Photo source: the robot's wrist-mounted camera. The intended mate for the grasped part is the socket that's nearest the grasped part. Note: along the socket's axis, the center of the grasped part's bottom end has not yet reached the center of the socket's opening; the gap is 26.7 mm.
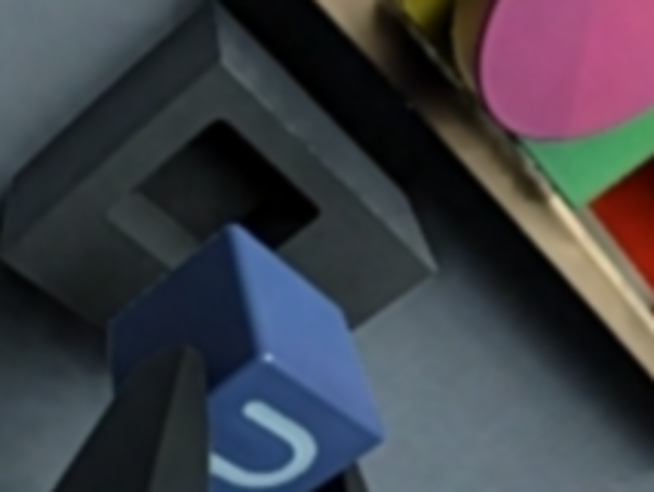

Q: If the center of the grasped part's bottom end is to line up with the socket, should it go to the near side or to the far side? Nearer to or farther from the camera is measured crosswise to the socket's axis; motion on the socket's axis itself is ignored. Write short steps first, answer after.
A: Leading end at [225, 317], socket at [214, 213]
Gap along the axis ≈ 26.7 mm
Pushed straight in, it lands at [213, 223]
Its miss has a component of 9.4 px to the far side
Scale that way ≈ 4.32 px/mm
Offset = 9.4 / 4.32 = 2.2 mm
Answer: Near side

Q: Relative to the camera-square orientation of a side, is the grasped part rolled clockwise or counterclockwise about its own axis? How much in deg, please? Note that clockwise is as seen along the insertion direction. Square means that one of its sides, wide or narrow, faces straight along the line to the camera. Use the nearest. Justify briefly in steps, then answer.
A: Across its leading end, its midline runs from [164, 364] to [291, 266]
Square to the camera, that would run from [140, 335] to [310, 299]
So it's rolled about 34° counterclockwise
Answer: Counterclockwise, 34°

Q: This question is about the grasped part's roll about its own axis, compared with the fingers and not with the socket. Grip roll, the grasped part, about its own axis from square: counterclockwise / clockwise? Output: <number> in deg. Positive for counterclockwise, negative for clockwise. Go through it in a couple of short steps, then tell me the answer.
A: Across its leading end, its midline runs from [164, 364] to [291, 266]
Square in the fingers, that would run from [166, 365] to [290, 264]
So it's rolled about 2° clockwise
Answer: -2

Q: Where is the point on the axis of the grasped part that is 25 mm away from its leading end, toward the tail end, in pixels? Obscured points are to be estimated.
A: [251, 431]

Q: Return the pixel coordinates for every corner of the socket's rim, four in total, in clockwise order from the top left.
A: [102, 214], [220, 114], [324, 212], [211, 299]

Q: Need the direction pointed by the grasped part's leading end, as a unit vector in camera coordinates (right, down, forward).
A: [-0.30, -0.60, 0.74]

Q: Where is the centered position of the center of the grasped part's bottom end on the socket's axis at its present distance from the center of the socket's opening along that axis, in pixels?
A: [227, 307]
